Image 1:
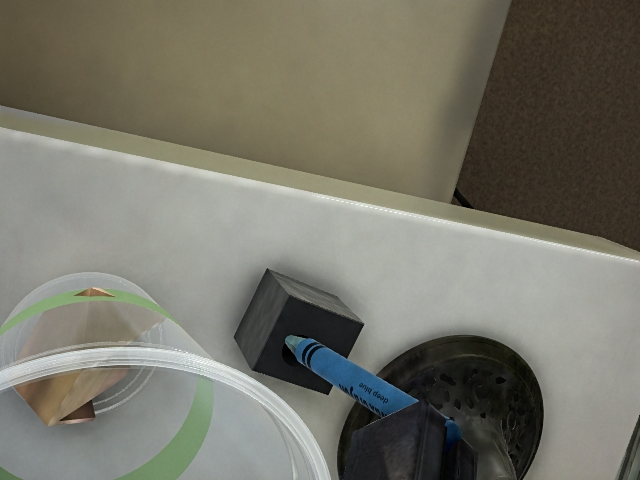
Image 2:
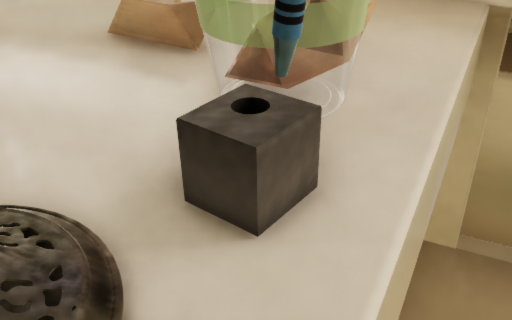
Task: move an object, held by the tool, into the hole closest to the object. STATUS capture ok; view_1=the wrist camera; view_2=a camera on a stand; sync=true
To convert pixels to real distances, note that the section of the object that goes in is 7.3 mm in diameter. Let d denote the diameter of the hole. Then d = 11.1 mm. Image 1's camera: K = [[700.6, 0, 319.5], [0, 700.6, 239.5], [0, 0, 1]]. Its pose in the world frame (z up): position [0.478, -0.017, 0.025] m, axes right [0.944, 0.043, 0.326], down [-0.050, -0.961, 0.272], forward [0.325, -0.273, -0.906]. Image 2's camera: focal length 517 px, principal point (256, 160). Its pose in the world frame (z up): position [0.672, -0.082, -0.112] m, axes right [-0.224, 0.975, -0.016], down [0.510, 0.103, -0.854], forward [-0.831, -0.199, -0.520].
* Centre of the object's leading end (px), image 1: (289, 340)
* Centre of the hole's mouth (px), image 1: (298, 350)
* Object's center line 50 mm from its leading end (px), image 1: (373, 392)
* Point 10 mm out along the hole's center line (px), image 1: (307, 364)
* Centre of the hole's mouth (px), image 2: (250, 105)
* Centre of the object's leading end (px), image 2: (280, 75)
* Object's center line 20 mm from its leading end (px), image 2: (289, 7)
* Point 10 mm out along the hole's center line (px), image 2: (249, 72)
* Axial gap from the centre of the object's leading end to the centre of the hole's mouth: 7.5 mm
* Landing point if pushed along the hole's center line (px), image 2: (280, 99)
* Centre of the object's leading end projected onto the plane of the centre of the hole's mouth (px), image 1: (282, 330)

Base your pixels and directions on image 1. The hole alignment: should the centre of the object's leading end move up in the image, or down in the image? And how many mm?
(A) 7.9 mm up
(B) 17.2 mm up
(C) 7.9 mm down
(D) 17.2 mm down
C

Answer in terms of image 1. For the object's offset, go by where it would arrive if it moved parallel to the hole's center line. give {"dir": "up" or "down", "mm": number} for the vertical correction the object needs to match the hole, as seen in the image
{"dir": "down", "mm": 7.9}

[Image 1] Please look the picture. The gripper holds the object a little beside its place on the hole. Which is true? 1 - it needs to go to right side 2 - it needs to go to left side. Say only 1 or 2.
1

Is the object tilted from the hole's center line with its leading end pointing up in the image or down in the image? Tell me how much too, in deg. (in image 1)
Down, 7.1°
